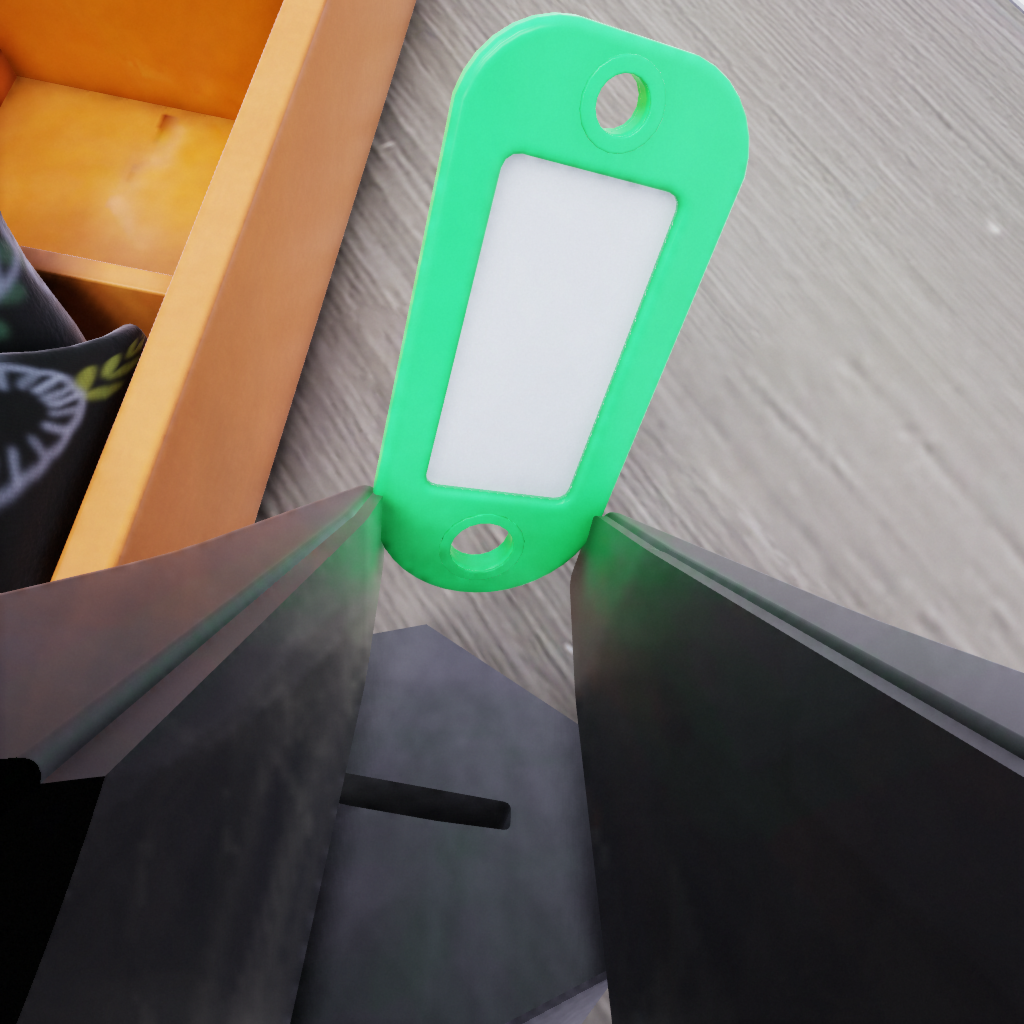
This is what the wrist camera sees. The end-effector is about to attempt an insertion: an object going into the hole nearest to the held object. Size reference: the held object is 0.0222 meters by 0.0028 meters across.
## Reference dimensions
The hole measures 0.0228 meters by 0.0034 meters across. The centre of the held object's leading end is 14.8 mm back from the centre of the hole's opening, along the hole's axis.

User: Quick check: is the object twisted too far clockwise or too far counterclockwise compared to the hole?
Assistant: counterclockwise

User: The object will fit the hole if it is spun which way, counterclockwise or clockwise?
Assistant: clockwise

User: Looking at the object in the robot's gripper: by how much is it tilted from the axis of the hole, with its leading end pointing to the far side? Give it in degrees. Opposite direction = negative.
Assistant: +1

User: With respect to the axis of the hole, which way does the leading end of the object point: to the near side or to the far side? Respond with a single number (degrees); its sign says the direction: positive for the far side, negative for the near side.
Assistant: +1

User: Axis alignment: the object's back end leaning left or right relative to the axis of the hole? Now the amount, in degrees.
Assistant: Right, 1°

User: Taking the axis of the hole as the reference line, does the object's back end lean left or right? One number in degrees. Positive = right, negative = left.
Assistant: +1

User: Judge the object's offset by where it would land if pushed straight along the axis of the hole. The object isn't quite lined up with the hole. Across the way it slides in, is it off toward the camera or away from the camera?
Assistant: away

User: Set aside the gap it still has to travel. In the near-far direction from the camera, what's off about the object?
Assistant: It's too far from the camera.

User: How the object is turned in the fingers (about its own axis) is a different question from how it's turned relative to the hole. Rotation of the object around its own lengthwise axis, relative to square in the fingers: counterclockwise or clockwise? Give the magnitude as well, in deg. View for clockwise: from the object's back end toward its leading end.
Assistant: Counterclockwise, 9°

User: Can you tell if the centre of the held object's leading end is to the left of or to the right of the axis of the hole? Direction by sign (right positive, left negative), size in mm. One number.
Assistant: +1
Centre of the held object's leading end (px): (465, 585)
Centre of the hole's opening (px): (396, 797)
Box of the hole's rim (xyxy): [275, 764, 510, 827]
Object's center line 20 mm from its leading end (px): (517, 420)
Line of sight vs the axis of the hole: 34°
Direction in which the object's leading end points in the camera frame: [-0.26, 0.78, 0.56]
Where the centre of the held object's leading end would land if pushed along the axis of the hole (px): (436, 682)
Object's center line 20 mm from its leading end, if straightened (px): (515, 417)
